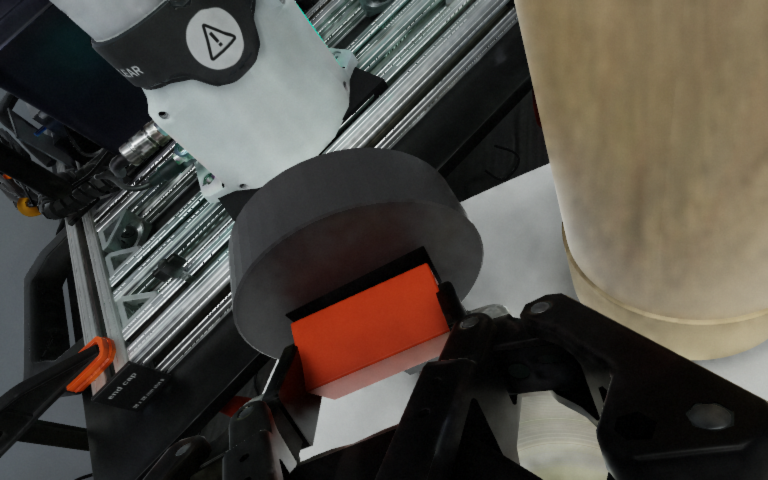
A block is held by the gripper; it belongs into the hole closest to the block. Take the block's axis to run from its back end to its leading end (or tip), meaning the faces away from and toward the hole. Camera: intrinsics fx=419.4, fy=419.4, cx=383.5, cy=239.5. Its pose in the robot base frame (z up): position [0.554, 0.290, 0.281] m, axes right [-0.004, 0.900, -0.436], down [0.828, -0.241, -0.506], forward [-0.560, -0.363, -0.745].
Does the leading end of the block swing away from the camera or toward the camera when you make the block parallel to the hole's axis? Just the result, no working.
away
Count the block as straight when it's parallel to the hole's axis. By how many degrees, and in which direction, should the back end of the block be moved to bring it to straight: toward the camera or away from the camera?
10°, toward the camera
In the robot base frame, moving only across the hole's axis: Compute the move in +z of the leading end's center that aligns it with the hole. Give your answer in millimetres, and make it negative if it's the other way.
-2.2
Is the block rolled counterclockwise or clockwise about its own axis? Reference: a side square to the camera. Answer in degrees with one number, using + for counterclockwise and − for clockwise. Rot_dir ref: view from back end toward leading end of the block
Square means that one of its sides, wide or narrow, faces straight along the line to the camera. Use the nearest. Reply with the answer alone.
13
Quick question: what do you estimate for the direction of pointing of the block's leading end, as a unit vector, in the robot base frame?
[-0.95, -0.27, 0.16]
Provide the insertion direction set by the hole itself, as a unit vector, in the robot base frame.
[-0.94, -0.33, 0.00]
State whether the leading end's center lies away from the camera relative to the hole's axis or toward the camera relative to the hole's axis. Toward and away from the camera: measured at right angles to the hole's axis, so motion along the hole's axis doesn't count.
toward
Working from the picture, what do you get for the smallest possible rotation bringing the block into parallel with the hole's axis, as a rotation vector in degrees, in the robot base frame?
[3, -8, 3]
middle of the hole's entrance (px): (367, 297)
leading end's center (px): (368, 303)
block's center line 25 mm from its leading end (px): (387, 360)
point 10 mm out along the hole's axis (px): (373, 317)
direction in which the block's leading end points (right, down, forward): [-0.31, -0.80, 0.52]
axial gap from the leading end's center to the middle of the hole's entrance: 4.4 mm
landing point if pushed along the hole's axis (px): (365, 295)
